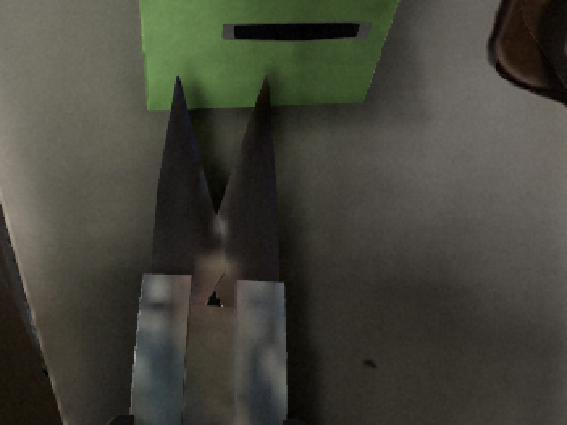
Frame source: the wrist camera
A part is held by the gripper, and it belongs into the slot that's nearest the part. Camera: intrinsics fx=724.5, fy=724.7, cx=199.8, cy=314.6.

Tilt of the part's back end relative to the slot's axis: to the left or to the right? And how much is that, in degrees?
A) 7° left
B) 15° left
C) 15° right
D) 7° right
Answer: A

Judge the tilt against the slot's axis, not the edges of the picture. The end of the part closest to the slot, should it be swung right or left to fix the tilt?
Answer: It should be swung left.

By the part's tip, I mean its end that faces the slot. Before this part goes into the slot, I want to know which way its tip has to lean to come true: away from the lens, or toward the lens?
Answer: Away from the lens

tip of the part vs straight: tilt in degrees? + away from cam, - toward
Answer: -5°

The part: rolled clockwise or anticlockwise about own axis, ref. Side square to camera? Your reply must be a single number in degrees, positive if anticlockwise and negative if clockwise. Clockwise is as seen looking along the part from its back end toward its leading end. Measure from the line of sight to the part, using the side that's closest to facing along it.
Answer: -1
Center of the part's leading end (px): (222, 74)
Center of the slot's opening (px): (296, 32)
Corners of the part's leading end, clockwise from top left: (176, 71), (268, 74), (267, 78), (176, 75)
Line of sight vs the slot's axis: 48°
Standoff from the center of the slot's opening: 8.9 mm
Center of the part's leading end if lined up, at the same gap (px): (301, 69)
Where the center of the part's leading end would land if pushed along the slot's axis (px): (219, 37)
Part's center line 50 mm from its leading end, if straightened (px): (245, 326)
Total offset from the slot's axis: 14.6 mm
